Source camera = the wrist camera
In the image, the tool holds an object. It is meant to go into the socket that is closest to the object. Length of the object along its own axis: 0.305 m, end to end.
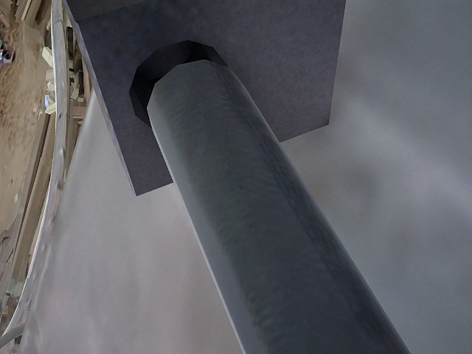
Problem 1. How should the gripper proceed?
Swing the object's tail end 2° right and 5° away from the camera, pivoting on its leading end. Shift the object 2 mm left. Then push it straight in.
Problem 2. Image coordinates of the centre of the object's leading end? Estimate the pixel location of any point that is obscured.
[197, 107]
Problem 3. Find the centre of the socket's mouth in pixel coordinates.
[181, 90]
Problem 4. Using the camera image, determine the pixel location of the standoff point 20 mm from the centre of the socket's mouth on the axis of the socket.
[202, 127]
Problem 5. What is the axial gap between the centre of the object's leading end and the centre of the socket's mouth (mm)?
11
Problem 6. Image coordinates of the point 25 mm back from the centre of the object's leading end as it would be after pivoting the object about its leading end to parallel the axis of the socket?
[227, 157]
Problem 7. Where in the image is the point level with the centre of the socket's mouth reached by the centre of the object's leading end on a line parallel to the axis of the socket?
[186, 88]
